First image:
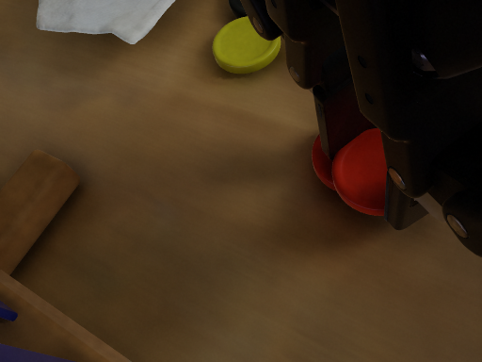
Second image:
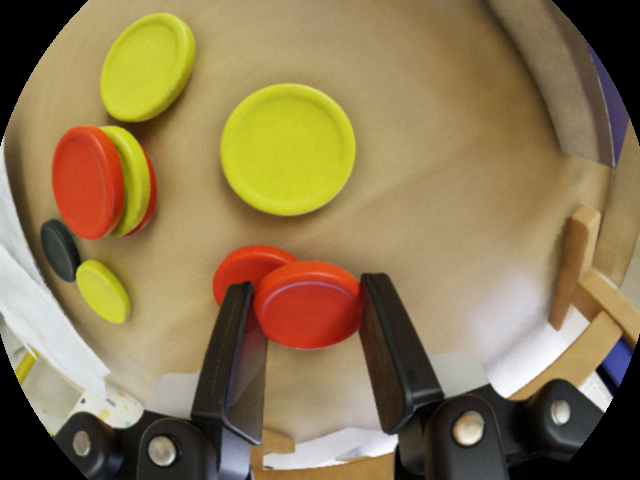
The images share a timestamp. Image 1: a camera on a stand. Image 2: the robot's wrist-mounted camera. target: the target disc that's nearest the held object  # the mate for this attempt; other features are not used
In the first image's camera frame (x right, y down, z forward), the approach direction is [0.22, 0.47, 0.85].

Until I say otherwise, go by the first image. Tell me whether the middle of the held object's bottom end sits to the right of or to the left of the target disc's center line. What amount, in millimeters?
8.9 mm right
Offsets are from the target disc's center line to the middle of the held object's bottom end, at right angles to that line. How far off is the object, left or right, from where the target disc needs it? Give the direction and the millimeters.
8.9 mm right
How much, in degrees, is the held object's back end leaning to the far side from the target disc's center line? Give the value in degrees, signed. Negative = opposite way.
-1.8
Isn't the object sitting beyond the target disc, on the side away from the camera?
No
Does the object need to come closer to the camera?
No.
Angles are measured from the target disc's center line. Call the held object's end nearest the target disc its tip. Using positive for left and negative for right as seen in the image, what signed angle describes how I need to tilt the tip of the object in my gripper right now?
2.4°
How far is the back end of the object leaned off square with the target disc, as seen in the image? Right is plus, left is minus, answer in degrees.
-2.4°
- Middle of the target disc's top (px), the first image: x=354, y=150
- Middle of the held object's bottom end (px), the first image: x=379, y=174
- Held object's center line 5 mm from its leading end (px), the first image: x=379, y=167
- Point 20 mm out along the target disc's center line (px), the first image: x=354, y=118
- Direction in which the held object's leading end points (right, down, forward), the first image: [0.26, 0.45, 0.86]
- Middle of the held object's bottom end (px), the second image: x=309, y=304
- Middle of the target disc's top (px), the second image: x=261, y=298
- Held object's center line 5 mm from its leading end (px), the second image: x=309, y=317
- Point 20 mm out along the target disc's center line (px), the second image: x=250, y=352
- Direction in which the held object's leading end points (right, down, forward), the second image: [-0.07, -0.49, 0.87]
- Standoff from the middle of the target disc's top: 3.1 mm
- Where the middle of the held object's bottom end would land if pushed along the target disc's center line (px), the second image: x=308, y=297
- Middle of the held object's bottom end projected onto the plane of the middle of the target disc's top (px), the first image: x=379, y=178
